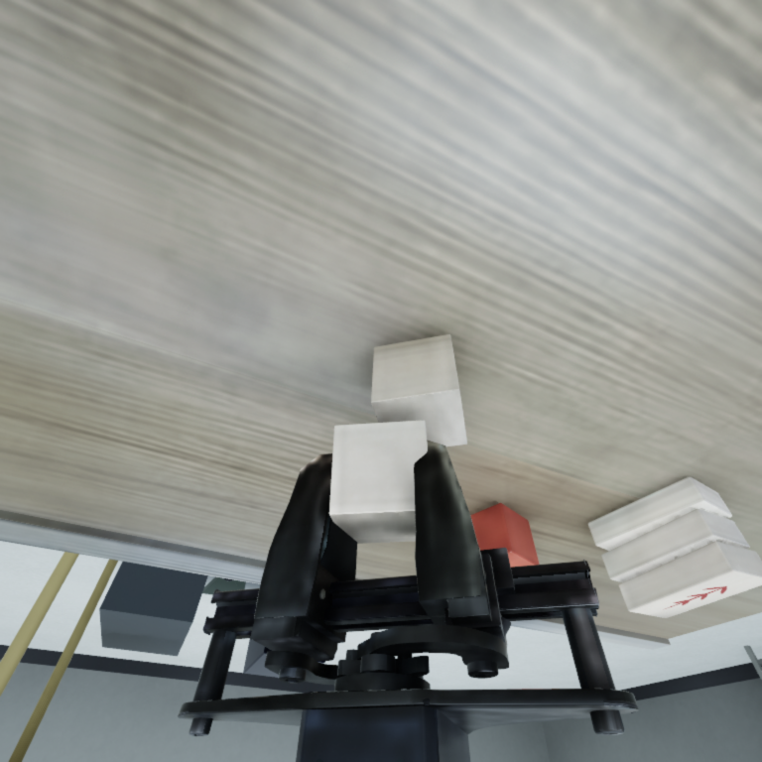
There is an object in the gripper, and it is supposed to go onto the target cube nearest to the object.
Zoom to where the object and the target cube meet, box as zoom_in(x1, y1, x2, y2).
zoom_in(200, 320, 500, 620)
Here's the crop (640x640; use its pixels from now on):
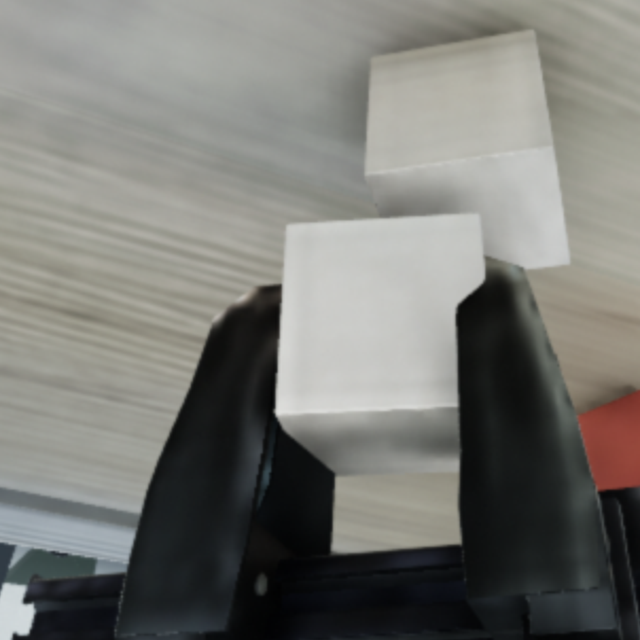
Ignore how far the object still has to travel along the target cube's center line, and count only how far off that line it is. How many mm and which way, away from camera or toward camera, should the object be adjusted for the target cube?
4.4 mm toward the camera.
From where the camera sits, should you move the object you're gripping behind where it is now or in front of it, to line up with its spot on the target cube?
In front
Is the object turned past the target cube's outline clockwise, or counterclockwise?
clockwise
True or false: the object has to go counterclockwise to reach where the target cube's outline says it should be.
True.
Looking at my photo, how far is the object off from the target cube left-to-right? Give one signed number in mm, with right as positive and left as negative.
-13.3 mm
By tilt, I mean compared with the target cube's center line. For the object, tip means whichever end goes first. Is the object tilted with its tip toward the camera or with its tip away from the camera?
It's tilted 9° with its tip toward the camera.
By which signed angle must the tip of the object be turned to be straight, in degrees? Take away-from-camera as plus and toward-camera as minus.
+9°
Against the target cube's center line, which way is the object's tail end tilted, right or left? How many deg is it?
Right, 2°
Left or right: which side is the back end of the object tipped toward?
Right
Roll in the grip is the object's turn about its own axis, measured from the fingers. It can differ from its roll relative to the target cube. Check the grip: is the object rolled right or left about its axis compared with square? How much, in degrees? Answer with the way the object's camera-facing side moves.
Right, 12°
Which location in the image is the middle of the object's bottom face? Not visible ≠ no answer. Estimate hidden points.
[390, 263]
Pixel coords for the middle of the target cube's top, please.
[472, 222]
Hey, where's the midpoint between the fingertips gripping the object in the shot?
[396, 305]
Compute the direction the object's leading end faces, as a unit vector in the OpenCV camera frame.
[-0.02, -0.80, 0.60]
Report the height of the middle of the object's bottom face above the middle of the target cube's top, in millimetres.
4.5 mm
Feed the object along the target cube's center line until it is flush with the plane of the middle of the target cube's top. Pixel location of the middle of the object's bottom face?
[390, 241]
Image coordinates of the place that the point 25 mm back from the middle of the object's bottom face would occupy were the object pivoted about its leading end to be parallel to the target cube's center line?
[386, 408]
